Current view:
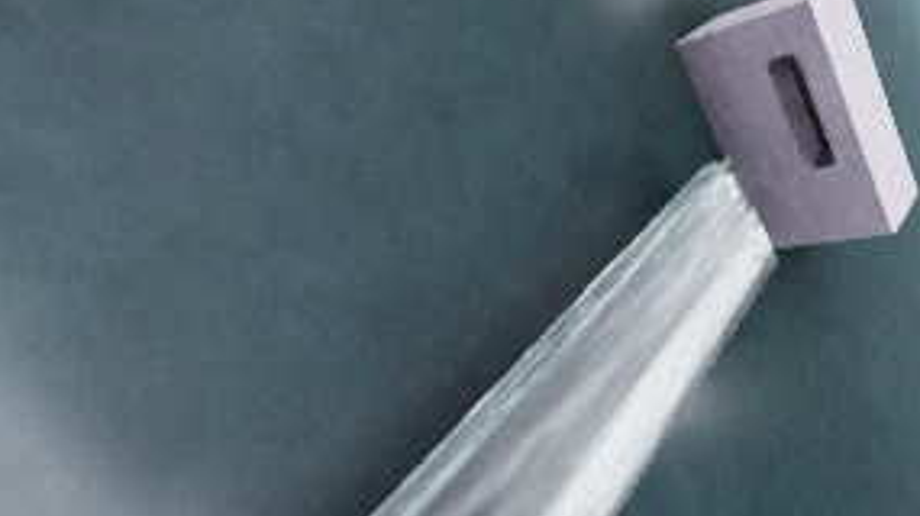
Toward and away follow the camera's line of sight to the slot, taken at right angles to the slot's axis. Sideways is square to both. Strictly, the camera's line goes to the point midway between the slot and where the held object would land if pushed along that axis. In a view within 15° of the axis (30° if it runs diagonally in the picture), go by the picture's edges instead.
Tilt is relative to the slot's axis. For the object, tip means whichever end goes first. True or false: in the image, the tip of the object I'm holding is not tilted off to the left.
False
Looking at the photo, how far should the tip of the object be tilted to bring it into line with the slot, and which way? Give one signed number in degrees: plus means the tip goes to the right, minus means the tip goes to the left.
2.2°
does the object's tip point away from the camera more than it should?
yes
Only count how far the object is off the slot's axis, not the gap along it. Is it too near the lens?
No
